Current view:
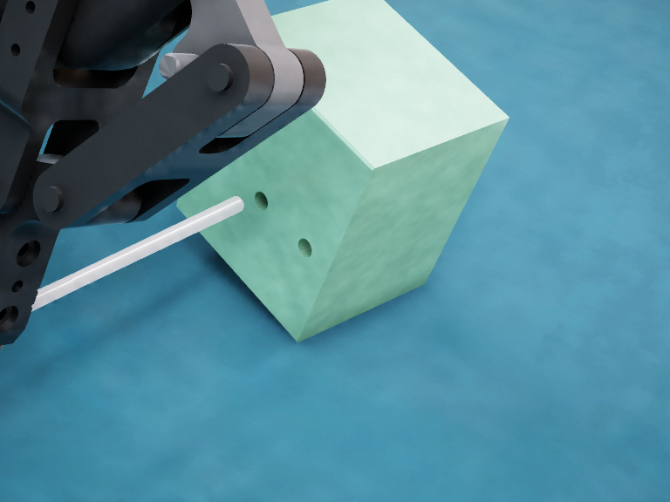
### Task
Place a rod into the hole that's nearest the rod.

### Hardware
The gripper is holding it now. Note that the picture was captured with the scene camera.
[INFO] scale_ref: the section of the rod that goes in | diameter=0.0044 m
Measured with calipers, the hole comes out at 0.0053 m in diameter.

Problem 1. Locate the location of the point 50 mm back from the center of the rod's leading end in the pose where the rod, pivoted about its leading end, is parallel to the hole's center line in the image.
x=84, y=260
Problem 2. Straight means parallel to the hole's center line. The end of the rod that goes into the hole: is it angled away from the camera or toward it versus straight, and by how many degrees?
Away from the camera, 5°
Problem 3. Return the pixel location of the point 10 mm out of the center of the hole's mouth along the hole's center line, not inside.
x=232, y=211
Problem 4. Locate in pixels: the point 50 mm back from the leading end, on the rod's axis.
x=98, y=270
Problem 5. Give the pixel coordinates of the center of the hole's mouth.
x=261, y=200
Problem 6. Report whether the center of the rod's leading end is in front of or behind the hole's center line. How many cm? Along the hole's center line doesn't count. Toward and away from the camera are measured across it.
0.0 cm
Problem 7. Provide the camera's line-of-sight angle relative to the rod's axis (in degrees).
49°
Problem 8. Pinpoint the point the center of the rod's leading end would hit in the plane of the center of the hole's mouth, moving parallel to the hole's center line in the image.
x=258, y=196
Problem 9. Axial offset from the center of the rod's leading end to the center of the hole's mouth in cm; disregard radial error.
0.7 cm
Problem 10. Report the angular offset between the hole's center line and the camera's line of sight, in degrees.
53°
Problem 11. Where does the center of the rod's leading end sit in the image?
x=239, y=203
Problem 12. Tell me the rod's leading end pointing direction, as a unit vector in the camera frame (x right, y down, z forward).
[0.64, -0.35, 0.68]
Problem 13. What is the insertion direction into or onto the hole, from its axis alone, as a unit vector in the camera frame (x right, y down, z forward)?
[0.72, -0.30, 0.62]
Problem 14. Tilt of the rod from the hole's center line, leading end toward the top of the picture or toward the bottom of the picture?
up
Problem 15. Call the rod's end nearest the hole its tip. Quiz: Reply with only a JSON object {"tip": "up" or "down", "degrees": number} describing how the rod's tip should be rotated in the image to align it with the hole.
{"tip": "down", "degrees": 4}
